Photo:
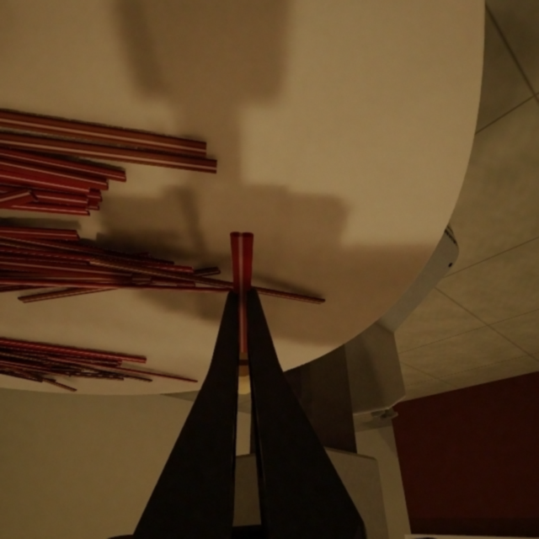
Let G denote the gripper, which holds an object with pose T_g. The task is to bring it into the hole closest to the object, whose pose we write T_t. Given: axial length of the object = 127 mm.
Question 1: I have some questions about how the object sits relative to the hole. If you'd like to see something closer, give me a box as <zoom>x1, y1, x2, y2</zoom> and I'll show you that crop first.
<zoom>200, 290, 300, 390</zoom>
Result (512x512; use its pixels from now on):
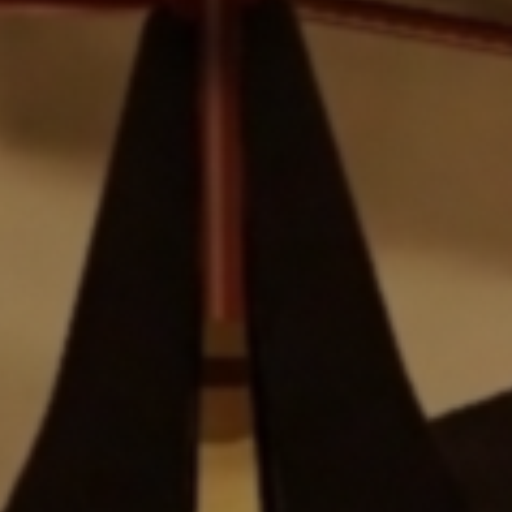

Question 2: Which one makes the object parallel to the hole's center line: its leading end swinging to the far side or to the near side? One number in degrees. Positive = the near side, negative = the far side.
9

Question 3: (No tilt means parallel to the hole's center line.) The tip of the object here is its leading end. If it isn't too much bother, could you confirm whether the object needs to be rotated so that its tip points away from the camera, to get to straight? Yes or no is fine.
No

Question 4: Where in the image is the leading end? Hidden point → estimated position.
[220, 312]

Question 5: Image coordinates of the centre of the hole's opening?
[220, 371]

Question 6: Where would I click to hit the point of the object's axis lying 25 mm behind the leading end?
[220, 253]

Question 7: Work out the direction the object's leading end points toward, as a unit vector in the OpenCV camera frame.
[-0.06, 0.43, 0.90]

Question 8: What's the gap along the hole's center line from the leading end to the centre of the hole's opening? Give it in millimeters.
23.5 mm

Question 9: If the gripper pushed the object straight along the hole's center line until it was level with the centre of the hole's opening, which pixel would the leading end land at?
[222, 387]

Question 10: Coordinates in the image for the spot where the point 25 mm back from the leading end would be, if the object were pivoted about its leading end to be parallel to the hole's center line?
[218, 216]

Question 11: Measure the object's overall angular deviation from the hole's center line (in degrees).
9
